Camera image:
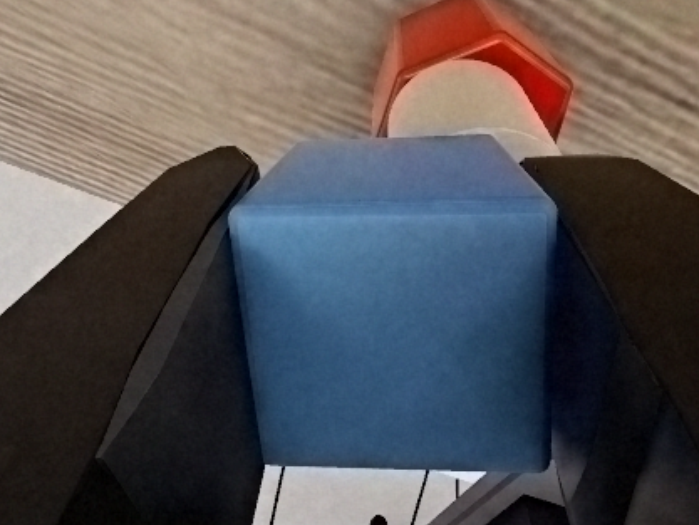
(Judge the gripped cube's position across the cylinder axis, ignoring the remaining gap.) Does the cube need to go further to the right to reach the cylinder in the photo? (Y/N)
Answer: Y
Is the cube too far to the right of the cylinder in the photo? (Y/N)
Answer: N
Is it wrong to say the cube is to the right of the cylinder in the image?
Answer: Yes
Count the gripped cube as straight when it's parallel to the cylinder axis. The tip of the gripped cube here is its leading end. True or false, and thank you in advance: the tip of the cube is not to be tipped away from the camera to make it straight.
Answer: True
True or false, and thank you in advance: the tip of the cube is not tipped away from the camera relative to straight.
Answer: False
